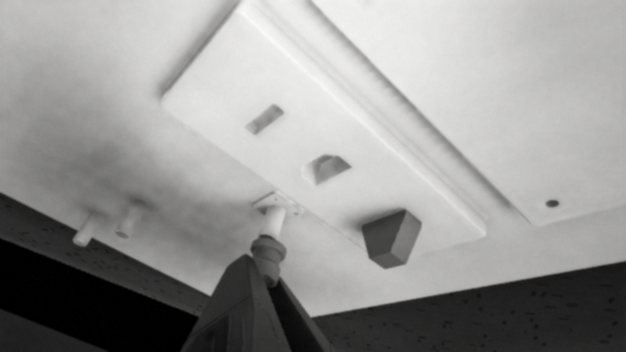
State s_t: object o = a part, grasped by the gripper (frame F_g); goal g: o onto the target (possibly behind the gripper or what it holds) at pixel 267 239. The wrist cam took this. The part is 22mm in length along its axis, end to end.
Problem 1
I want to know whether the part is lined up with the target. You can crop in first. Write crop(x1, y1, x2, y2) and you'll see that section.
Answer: crop(210, 190, 310, 290)
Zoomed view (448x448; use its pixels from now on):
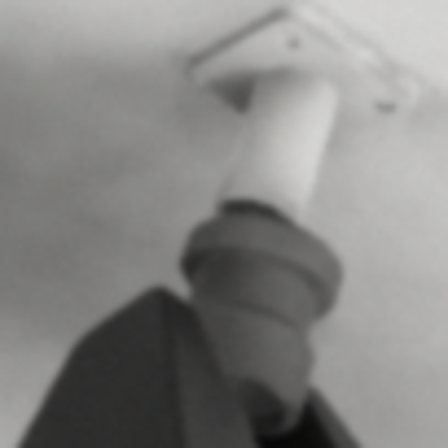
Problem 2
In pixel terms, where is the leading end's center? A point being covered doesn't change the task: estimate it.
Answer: (266,254)
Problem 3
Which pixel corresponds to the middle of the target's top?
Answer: (255,220)
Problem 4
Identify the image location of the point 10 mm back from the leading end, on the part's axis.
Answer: (238,351)
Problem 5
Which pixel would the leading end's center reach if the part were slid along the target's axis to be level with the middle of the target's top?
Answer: (278,217)
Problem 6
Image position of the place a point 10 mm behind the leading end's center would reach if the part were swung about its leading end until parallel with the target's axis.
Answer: (235,352)
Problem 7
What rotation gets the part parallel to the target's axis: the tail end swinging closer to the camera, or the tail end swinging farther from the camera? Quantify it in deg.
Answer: Farther, 1°
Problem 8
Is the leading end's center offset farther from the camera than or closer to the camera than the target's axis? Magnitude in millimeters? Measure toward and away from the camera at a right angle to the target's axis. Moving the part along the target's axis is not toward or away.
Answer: Closer, 1.9 mm
